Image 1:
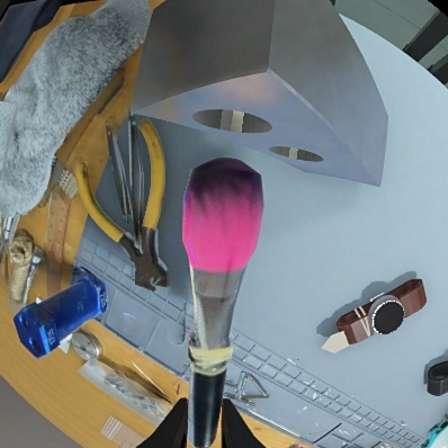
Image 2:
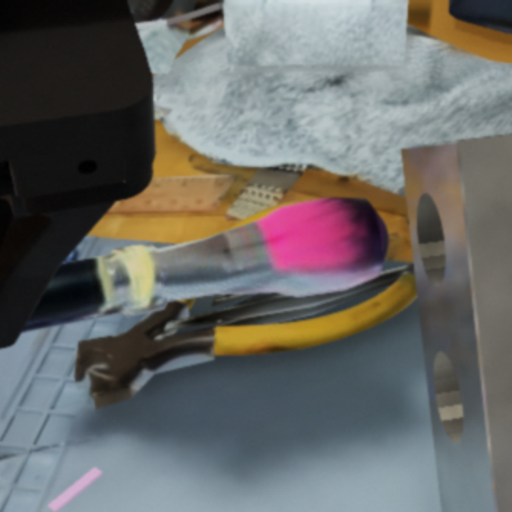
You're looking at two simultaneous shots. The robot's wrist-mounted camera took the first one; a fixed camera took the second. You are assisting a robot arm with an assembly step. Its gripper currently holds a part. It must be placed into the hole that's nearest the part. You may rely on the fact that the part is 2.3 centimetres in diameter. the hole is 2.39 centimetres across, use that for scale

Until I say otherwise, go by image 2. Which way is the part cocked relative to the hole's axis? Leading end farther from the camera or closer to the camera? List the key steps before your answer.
If it were straight, the part would be seen about 77° from end-on
It's seen about 74° from end-on
Its tail end leans 77 - 74 = 3° closer to the camera, so its leading end points farther from the camera
So: Farther
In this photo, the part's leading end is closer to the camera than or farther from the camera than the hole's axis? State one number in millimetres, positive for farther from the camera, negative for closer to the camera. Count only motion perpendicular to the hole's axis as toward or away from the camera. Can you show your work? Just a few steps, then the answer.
Image 2: leading end at (384, 234), hole at (430, 240)
Image 1: leading end at (227, 159), hole at (232, 122)
Let g be the gap along the axis, d the offset away from image 2's camera, and s the offset downward in image 2
s ≈ -3.0 mm
In image 2 it looks 11.2 mm out along the axis: 0.96 g + 0.27 d = 11.2
In image 1 it looks 0.1 mm across the axis (right is positive): -0.65 d + 0.76 s = 0.1
Solving: g = 12.7 mm, d = -3.7 mm
So: -3.7
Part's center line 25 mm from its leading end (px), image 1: (220, 244)
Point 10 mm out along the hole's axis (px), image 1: (227, 152)
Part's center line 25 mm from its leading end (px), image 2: (286, 252)
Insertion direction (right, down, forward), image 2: [0.97, -0.14, 0.20]
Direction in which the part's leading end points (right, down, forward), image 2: [0.95, -0.18, 0.25]
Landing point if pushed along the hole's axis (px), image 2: (432, 228)
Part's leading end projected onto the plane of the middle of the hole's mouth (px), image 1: (233, 118)
